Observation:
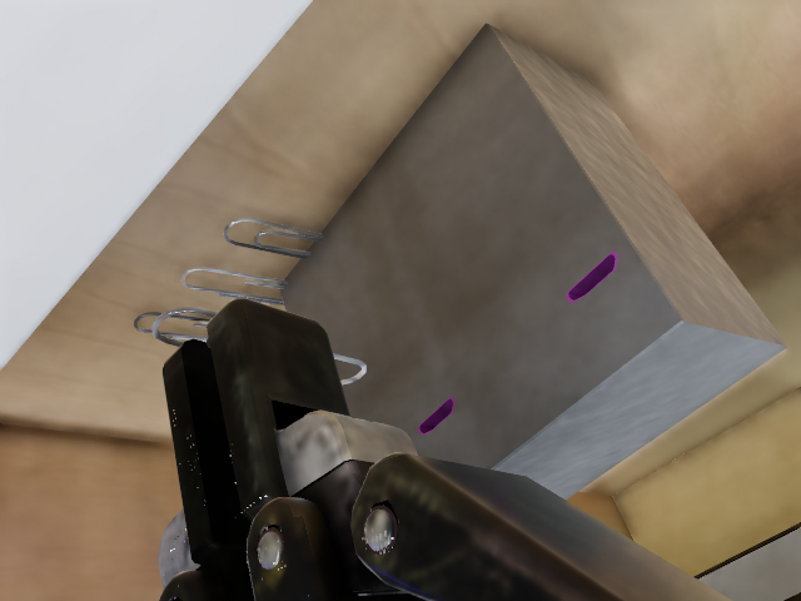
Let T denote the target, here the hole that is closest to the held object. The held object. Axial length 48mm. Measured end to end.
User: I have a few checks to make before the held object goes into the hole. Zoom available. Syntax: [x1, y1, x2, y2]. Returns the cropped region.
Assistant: [300, 290, 480, 470]
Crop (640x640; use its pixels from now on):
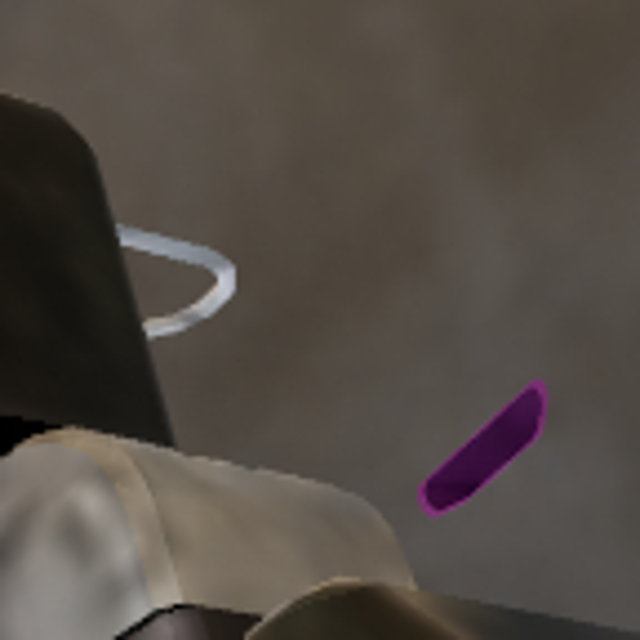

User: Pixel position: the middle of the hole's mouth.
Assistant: (484, 455)

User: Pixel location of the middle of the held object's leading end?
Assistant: (212, 309)

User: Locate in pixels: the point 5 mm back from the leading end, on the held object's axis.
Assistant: (151, 293)

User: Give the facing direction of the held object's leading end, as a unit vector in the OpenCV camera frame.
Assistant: [0.66, 0.26, 0.71]

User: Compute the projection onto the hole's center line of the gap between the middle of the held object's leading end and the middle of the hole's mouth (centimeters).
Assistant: 1.9 cm

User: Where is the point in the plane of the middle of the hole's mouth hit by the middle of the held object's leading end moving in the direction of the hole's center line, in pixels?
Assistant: (451, 333)

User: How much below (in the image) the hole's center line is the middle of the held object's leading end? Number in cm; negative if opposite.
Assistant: -0.7

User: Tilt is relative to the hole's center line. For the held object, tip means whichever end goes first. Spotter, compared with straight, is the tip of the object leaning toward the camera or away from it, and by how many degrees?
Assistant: Away from the camera, 7°

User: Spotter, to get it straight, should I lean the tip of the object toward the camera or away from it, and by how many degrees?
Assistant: Toward the camera, 7°

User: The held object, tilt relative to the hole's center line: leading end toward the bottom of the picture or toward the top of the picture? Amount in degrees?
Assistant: Down, 7 degrees

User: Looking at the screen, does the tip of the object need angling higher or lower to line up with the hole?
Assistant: Higher

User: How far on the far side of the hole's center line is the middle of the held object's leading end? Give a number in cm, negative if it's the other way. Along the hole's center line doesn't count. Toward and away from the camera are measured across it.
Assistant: 0.4

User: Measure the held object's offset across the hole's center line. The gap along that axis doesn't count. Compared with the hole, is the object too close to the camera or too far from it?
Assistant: Too far
